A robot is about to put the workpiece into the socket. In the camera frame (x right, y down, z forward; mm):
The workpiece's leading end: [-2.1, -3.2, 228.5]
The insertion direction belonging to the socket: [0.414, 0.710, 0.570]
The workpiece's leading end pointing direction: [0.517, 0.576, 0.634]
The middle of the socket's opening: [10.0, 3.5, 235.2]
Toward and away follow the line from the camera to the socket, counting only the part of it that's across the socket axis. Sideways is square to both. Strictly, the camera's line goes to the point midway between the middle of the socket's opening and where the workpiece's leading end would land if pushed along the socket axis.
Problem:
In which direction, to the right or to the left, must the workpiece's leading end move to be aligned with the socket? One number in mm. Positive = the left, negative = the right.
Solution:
-7.1
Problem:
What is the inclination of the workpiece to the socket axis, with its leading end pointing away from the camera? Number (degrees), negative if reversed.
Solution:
5
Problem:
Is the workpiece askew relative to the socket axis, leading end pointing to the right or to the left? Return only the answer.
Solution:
Right
